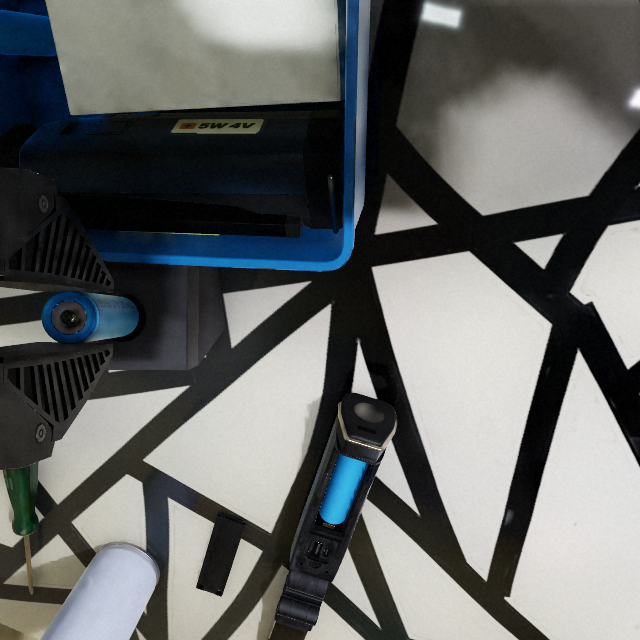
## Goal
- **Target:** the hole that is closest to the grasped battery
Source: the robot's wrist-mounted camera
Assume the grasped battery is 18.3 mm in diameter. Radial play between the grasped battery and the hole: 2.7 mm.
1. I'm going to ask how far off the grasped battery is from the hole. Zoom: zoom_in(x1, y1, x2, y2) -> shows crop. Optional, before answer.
zoom_in(20, 250, 200, 430)
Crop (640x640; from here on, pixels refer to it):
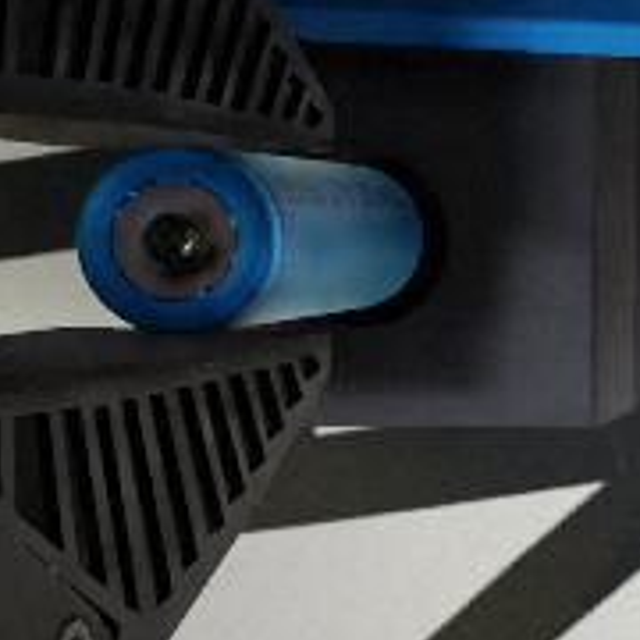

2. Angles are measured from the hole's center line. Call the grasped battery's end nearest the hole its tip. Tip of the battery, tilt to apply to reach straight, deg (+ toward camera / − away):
4.4°

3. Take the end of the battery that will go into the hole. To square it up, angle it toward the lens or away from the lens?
Toward the lens

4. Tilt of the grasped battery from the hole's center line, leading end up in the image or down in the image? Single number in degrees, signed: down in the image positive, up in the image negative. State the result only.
-0.2

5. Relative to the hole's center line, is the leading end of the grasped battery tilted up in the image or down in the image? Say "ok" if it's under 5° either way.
ok

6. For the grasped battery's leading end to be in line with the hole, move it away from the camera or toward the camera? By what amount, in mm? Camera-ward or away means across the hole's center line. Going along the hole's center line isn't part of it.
Away, 3.9 mm

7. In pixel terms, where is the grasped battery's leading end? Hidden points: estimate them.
(350, 237)

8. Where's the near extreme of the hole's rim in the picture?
(447, 239)

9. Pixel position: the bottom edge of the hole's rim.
(360, 327)

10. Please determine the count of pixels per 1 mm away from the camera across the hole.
7.4

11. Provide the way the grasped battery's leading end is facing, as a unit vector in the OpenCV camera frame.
[-0.10, -0.01, 0.99]

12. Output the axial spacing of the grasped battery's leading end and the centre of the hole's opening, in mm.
15.6 mm

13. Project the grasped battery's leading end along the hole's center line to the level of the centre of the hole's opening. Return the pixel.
(388, 237)

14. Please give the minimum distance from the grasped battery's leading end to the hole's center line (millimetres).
3.9 mm
